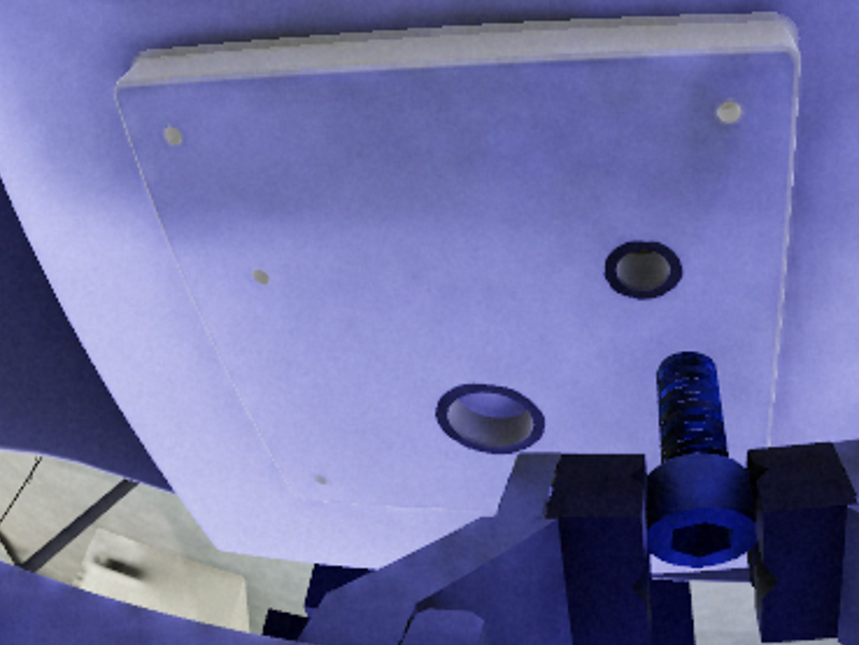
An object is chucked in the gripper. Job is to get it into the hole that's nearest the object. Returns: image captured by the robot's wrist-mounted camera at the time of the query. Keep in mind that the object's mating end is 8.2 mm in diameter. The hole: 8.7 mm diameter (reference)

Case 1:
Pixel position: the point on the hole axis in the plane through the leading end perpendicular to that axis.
(648, 389)

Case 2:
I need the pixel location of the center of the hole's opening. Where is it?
(643, 271)

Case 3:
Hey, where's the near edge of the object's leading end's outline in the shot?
(685, 348)

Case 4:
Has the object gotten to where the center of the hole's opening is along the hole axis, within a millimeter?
No

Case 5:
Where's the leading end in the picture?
(686, 370)

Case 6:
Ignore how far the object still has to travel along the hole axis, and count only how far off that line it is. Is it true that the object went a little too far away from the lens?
No

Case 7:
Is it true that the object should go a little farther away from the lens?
Yes

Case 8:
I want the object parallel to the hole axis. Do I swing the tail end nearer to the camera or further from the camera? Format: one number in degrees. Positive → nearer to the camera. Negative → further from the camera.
-2

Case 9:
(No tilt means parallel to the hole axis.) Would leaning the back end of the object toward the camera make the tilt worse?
Yes

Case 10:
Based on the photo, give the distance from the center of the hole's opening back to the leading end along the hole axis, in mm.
26.3

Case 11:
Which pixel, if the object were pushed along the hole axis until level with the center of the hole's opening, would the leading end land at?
(674, 252)

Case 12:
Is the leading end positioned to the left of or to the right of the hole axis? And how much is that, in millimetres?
5.4 mm right

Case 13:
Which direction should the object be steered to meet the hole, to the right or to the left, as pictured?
It should be steered to the left.

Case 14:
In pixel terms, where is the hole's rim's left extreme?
(616, 272)
